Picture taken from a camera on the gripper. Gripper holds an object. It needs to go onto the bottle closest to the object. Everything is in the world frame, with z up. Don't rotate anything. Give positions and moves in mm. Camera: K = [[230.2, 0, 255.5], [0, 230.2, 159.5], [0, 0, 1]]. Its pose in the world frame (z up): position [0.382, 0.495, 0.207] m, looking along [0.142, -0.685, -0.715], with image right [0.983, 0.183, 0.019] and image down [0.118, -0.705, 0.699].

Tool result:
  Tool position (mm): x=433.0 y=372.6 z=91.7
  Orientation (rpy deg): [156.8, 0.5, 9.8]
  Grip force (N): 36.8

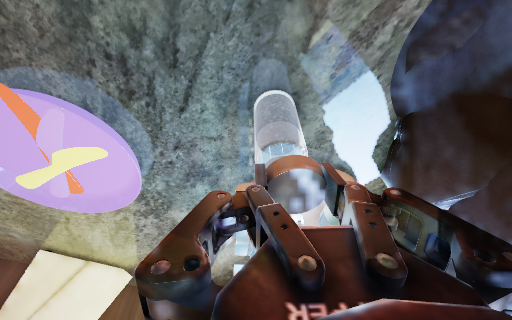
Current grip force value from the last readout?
36.8 N
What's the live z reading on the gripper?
91.7 mm
